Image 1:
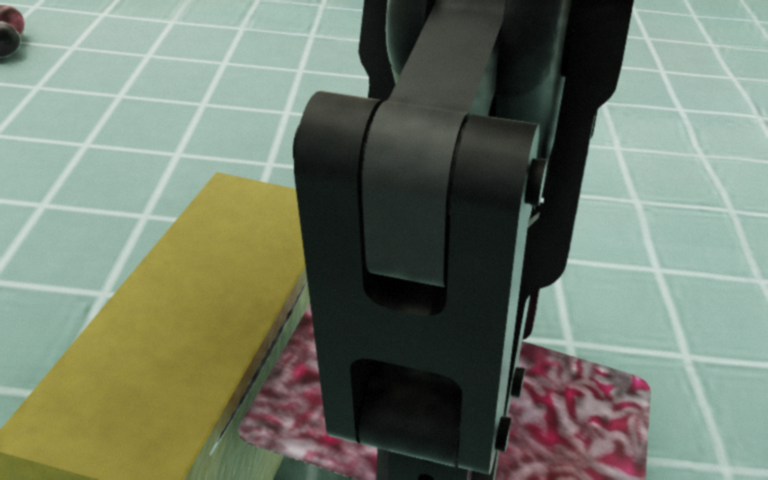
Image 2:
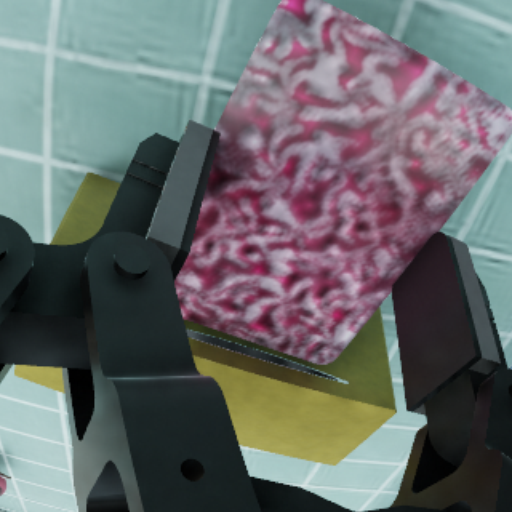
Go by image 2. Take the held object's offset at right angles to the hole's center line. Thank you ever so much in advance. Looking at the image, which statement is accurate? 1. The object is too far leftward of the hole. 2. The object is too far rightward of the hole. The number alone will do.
1
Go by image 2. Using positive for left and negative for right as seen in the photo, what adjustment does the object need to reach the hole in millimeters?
-3 mm
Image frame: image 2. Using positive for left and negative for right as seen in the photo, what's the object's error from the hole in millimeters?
+3 mm
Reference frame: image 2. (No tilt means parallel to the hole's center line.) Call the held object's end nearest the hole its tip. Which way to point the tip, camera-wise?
Away from the camera.
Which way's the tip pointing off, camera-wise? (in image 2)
Toward the camera.
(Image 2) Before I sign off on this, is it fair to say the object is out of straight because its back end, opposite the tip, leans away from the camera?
Yes
